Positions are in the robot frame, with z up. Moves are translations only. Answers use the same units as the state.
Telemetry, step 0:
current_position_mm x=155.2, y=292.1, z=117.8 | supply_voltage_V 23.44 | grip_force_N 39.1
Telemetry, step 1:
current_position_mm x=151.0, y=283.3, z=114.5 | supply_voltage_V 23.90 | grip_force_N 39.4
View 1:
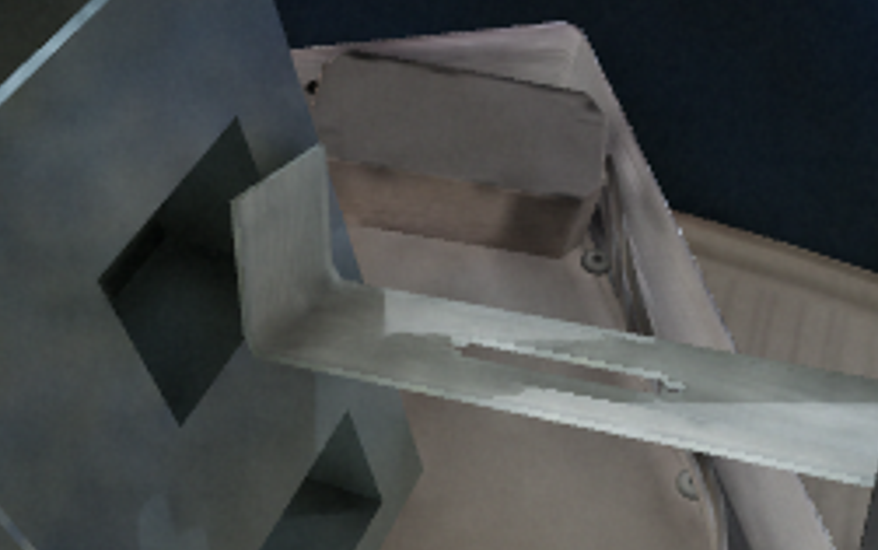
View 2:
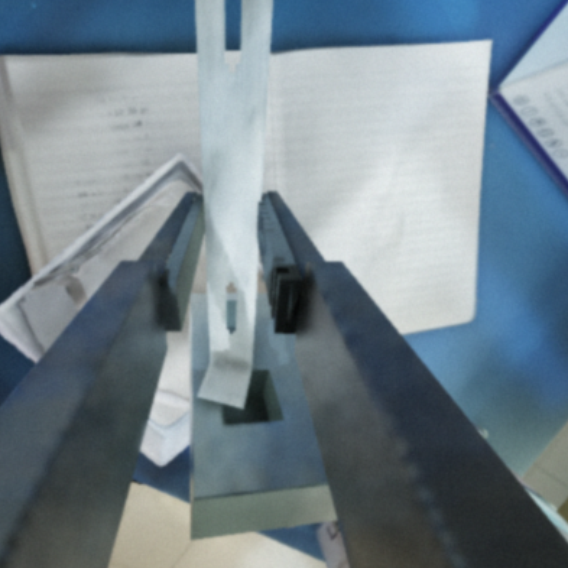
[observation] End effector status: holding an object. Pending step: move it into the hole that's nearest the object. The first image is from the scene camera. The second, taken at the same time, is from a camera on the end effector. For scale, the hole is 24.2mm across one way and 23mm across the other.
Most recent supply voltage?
23.90 V
